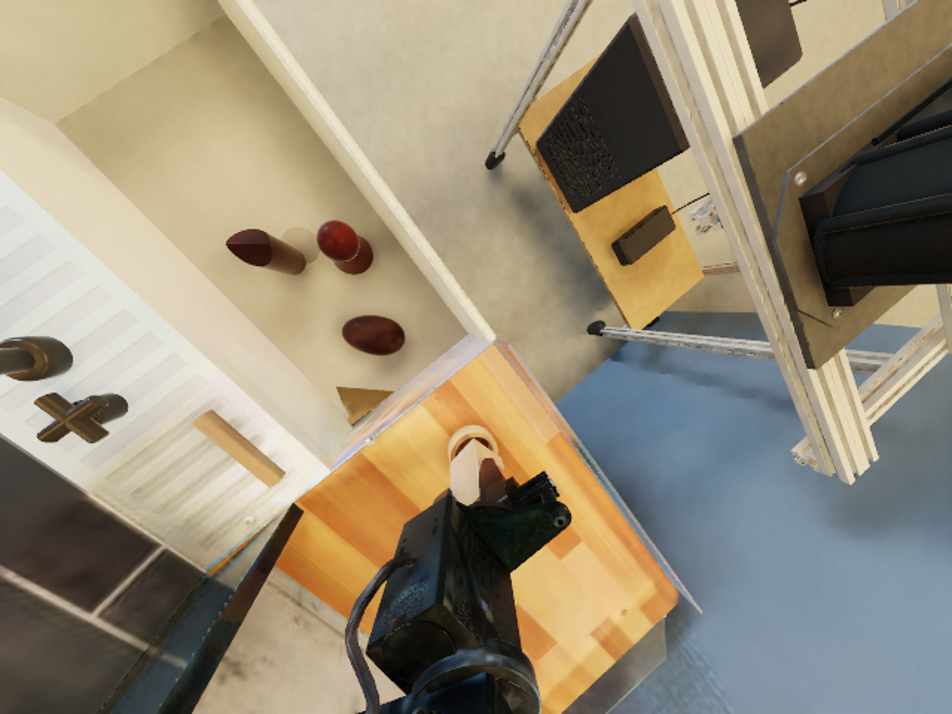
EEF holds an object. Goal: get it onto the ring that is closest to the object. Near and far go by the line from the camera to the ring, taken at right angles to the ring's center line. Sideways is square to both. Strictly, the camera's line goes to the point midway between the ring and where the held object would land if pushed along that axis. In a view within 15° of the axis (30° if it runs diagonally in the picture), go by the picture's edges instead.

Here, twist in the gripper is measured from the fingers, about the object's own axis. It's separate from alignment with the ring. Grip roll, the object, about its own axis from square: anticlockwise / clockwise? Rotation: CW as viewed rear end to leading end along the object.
anticlockwise

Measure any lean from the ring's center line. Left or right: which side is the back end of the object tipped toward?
Left

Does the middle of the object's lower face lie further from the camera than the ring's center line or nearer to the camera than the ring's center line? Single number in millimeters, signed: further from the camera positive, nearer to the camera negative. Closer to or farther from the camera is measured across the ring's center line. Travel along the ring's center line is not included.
-0.3

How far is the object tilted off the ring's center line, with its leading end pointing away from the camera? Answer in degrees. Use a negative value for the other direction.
-4.2
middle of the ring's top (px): (474, 455)
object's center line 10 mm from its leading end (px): (477, 468)
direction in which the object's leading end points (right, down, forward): [-0.11, -0.29, 0.95]
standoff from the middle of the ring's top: 7.5 mm
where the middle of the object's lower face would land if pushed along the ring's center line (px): (473, 455)
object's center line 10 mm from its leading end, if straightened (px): (478, 467)
